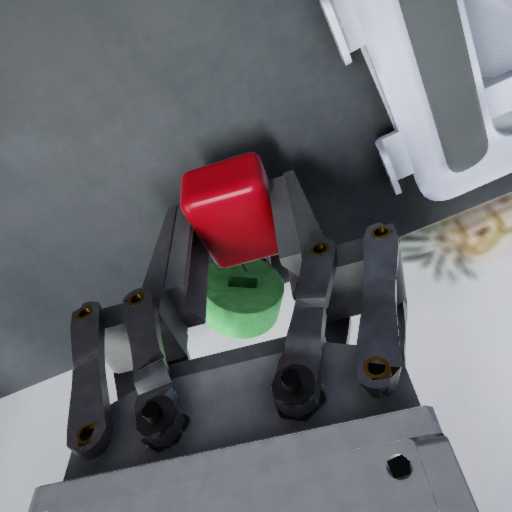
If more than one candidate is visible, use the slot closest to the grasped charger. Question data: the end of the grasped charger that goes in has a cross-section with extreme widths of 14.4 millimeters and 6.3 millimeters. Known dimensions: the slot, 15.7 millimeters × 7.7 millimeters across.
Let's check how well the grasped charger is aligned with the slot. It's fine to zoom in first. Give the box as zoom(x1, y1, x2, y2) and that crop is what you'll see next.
zoom(210, 180, 360, 330)
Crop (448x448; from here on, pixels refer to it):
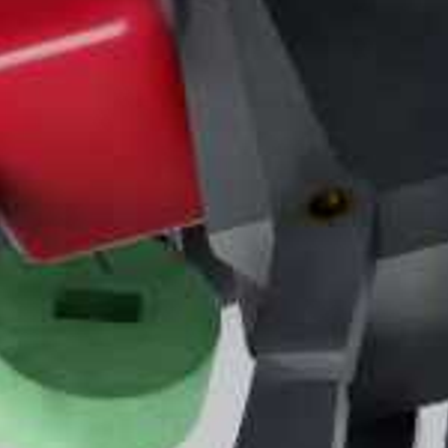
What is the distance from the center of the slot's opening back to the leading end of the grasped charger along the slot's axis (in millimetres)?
11
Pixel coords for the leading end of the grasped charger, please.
(143, 252)
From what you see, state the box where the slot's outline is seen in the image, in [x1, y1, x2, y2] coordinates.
[53, 287, 142, 324]
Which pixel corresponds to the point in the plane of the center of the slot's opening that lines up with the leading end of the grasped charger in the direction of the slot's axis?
(135, 298)
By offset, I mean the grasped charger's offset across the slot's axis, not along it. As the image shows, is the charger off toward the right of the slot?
Yes
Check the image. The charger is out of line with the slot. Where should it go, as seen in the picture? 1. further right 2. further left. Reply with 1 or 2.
2
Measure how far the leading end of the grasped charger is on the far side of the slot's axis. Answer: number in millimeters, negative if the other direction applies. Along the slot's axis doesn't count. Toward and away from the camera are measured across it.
3
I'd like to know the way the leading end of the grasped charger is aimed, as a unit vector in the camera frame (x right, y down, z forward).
[0.29, 0.57, 0.77]
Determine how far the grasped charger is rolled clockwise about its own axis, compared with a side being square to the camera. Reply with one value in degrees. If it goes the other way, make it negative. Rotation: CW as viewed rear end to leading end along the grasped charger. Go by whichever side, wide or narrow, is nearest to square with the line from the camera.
16
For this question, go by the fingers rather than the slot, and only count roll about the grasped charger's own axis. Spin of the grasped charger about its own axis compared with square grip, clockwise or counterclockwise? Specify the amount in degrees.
2° clockwise
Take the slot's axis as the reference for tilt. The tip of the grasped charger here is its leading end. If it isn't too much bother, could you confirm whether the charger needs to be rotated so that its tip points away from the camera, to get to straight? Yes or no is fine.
No
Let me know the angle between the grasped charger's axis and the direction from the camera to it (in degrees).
39
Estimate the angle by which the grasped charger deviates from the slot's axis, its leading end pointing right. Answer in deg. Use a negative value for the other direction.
22
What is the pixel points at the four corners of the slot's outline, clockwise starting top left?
(54, 287), (141, 293), (142, 324), (53, 317)
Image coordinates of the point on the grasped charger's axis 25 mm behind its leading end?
(98, 165)
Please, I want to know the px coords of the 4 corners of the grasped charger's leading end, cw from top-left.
(103, 248), (180, 228), (184, 257), (105, 277)
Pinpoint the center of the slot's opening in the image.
(98, 305)
